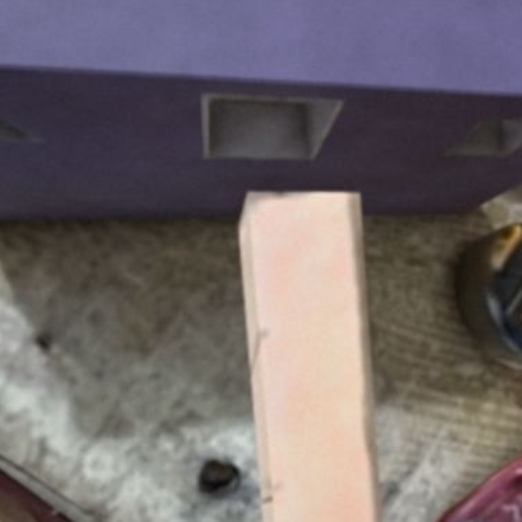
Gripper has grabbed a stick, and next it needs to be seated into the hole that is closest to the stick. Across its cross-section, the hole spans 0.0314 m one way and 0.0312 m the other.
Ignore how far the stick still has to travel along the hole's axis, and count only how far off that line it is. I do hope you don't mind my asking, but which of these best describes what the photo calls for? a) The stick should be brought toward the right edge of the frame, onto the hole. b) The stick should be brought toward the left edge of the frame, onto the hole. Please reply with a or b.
b
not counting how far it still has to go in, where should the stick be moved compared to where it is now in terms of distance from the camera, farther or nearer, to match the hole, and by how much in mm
farther, 10.1 mm
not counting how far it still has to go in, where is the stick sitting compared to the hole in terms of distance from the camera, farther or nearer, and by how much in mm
nearer, 10.1 mm
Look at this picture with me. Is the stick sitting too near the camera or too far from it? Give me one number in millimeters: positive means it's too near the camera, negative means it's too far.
+10.1 mm
